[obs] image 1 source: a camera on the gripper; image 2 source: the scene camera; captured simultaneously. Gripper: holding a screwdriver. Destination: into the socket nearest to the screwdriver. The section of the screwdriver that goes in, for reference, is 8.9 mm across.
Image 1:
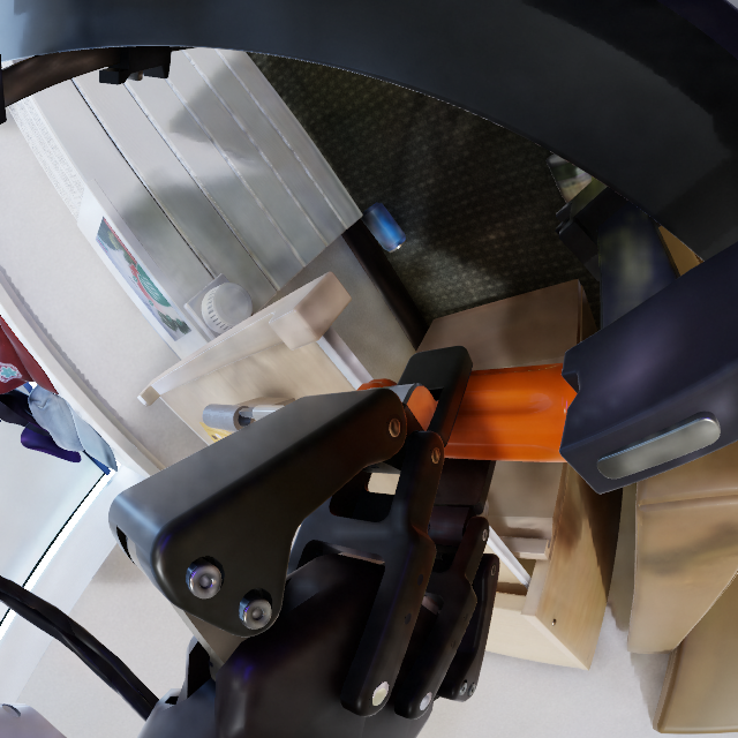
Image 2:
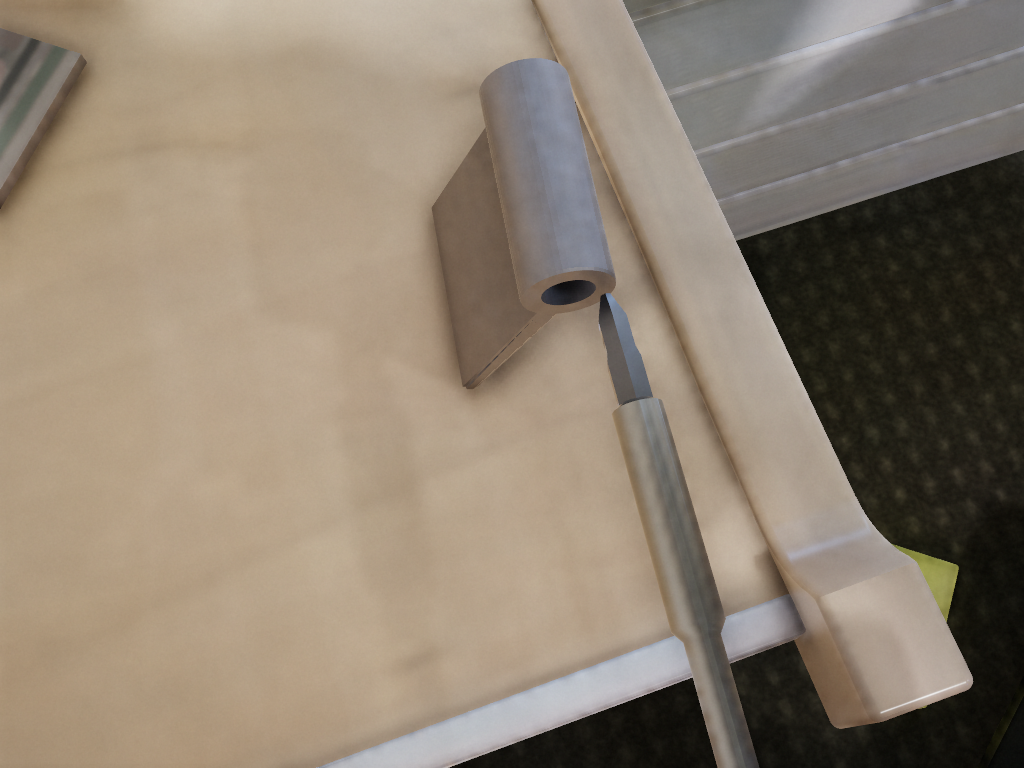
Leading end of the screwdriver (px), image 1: (240, 412)
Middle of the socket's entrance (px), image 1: (244, 419)
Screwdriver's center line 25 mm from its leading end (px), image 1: (261, 413)
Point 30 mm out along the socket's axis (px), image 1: (272, 422)
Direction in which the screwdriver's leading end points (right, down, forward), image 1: [-0.76, 0.07, 0.64]
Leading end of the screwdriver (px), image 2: (605, 295)
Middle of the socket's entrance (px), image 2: (568, 292)
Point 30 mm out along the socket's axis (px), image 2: (602, 453)
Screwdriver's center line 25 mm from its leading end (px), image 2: (642, 426)
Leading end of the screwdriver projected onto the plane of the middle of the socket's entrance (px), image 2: (603, 286)
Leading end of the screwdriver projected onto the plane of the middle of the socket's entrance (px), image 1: (238, 412)
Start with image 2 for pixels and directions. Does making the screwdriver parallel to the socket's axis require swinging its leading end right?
Yes
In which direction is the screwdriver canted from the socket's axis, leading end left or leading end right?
Left
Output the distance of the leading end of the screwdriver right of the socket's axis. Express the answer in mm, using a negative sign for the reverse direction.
+6
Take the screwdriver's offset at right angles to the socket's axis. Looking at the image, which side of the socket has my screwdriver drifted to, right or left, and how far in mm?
Right, 6 mm
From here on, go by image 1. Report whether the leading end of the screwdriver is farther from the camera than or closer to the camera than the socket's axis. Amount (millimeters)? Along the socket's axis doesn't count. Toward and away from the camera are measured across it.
5 mm closer
